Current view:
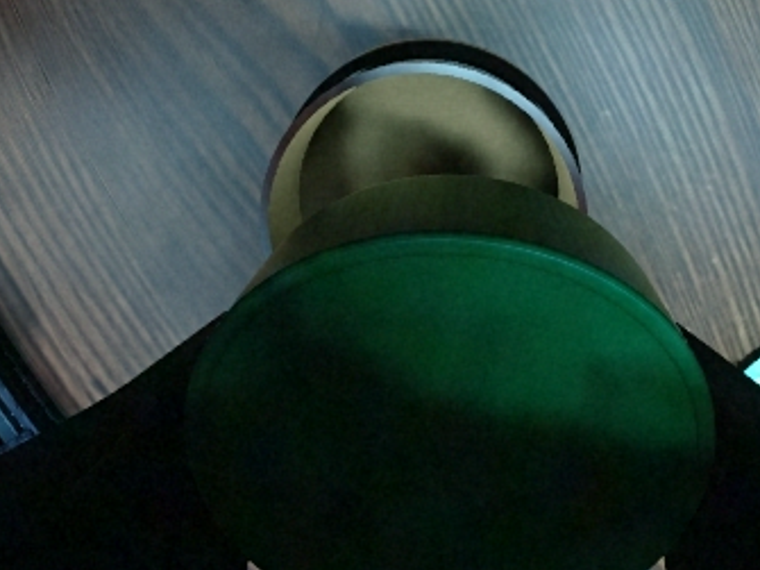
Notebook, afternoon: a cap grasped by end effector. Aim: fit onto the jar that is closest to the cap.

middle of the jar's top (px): [421, 233]
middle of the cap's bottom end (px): [451, 390]
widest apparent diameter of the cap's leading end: 431 px
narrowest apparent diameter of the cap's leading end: 363 px
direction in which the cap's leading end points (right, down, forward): [-0.01, -0.23, 0.97]
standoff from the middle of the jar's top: 22 mm
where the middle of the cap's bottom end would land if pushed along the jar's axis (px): [452, 326]
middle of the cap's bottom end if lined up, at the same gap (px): [412, 281]
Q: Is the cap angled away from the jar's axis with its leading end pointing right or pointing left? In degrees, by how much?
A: right, 1°
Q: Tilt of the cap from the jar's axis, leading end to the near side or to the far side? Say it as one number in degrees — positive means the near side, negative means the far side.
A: 1
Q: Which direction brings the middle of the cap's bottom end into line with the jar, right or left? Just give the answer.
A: left
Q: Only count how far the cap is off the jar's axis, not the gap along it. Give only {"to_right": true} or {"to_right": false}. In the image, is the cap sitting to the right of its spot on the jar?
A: {"to_right": true}
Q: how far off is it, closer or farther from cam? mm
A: farther, 18 mm
